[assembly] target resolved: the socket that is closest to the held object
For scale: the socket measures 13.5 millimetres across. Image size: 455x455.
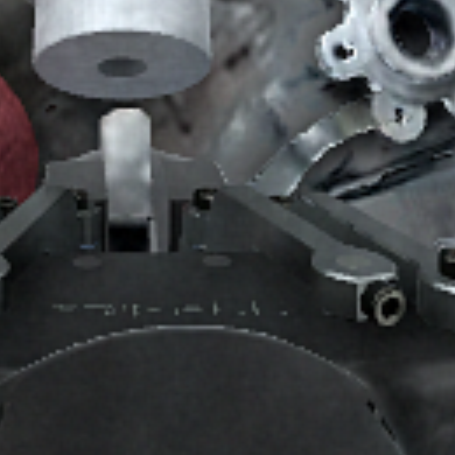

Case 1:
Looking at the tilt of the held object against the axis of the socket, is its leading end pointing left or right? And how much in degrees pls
left, 1°
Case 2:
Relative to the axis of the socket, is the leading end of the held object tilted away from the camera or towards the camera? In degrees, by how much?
towards, 2°
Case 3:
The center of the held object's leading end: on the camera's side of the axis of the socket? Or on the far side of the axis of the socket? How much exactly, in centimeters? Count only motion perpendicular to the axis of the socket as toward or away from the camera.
Hard to tell from this view: probably between 1.20 cm to the camera's side and 0.20 cm to the camera's side. A closer look or another angle would help.
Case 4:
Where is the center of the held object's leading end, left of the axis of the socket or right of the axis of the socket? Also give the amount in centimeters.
right, 0.07 cm
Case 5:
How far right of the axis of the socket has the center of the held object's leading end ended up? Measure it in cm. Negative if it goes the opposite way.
0.07
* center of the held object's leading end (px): (125, 114)
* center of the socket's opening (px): (122, 67)
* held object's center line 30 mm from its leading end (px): (127, 231)
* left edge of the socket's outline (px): (96, 67)
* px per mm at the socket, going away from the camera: 1.5
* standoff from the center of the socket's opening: 1.45 cm
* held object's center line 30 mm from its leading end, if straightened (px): (125, 230)
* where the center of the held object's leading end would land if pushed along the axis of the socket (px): (124, 62)
